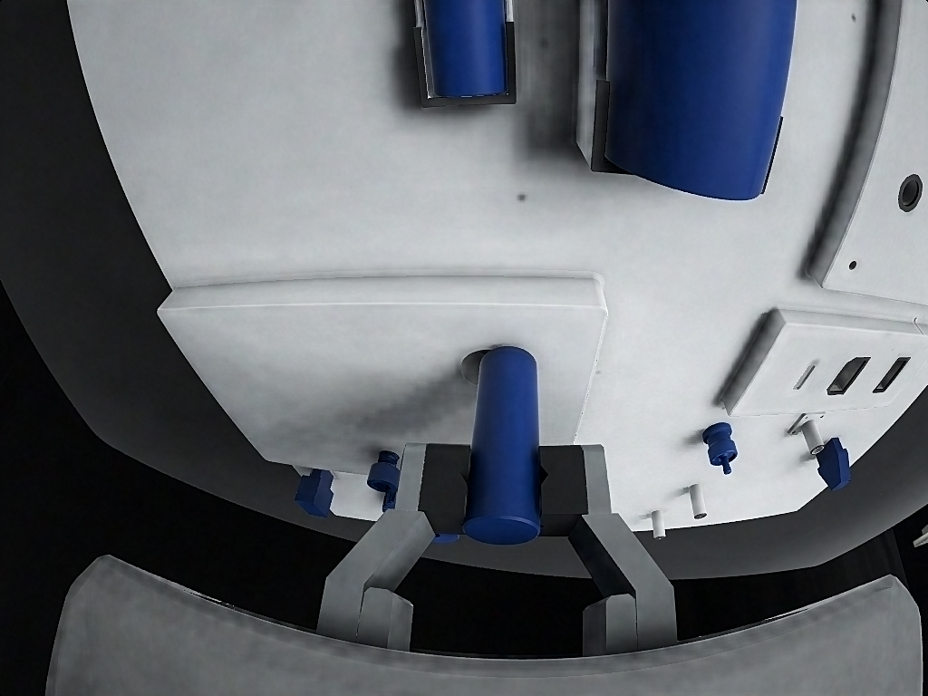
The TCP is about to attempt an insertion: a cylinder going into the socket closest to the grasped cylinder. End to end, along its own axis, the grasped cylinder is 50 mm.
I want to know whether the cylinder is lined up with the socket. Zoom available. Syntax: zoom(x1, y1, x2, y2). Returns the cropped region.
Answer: zoom(350, 270, 660, 580)
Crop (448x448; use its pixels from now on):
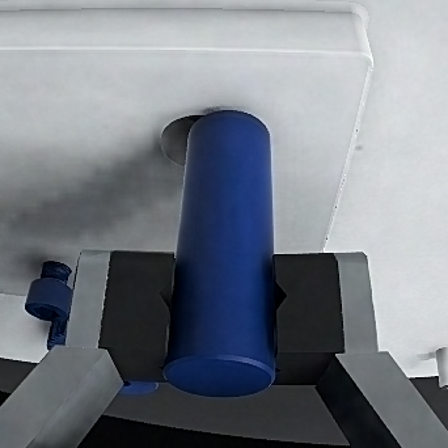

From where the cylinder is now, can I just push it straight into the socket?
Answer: Not yet. Swing the cylinder's tail end 3.7° away from the viewer, pivoting on its leading end. Shift the cylinder 6 mm to the left and 4 mm away from the viewer. Then slide it straight in.

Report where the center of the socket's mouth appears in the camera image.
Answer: (201, 144)

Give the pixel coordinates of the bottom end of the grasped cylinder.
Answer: (229, 139)

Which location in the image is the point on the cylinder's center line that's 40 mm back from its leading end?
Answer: (221, 321)

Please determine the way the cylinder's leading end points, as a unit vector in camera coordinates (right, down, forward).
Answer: [0.10, -0.67, 0.74]

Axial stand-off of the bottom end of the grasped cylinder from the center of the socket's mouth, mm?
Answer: 2 mm

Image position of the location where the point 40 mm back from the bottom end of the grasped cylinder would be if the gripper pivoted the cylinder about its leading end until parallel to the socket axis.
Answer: (221, 328)

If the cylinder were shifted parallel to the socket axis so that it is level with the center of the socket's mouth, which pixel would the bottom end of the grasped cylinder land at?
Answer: (229, 132)

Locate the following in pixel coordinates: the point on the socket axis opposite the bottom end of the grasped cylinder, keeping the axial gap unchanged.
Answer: (200, 150)

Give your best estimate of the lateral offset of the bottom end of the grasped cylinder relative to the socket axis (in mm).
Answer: 7 mm
